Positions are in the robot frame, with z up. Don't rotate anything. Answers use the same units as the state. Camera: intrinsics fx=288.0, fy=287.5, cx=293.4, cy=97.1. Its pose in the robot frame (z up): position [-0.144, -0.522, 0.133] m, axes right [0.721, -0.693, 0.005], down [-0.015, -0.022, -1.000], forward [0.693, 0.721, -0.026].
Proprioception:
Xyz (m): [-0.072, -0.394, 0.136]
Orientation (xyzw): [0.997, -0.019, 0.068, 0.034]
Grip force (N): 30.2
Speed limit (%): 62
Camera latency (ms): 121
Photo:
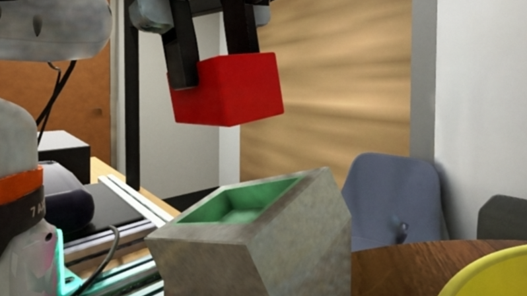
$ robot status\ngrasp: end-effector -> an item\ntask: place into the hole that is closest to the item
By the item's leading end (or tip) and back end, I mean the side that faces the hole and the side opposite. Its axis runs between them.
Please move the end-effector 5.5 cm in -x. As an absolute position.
[-0.127, -0.394, 0.136]
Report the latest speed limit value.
62%
